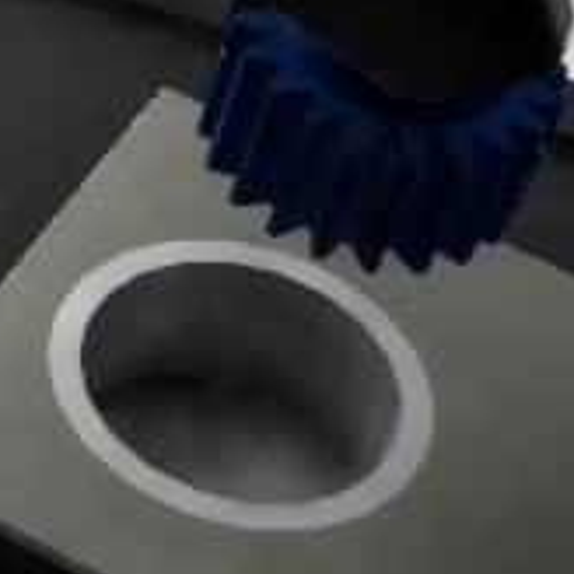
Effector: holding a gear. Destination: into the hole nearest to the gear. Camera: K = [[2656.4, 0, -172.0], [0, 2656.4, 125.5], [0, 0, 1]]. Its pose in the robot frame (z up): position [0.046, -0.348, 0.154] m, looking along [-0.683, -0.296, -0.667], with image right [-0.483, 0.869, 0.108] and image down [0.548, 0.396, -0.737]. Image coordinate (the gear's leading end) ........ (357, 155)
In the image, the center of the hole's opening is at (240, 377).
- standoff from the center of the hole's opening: 19 mm
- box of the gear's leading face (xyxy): [197, 45, 518, 274]
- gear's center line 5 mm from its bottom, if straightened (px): (375, 100)

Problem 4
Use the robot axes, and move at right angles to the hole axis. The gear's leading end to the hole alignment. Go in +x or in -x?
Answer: +x

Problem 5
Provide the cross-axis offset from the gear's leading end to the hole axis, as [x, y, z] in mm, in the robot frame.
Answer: [4.8, -2.2, 0.0]

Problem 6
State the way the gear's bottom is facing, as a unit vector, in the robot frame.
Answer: [-0.01, -0.04, -1.00]
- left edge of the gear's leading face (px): (201, 101)
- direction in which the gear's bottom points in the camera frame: [-0.14, 0.72, 0.68]

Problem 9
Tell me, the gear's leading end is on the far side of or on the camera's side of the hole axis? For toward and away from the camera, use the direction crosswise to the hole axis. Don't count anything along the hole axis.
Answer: far side

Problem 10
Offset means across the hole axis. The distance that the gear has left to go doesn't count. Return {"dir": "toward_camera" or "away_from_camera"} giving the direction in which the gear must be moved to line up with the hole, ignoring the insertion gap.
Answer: {"dir": "toward_camera"}

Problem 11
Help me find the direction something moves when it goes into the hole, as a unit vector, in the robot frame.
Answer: [0.00, 0.00, -1.00]

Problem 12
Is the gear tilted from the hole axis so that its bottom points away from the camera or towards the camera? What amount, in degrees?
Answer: away, 1°
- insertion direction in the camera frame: [-0.11, 0.74, 0.67]
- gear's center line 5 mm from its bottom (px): (378, 101)
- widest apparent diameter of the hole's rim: 331 px
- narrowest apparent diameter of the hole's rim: 230 px
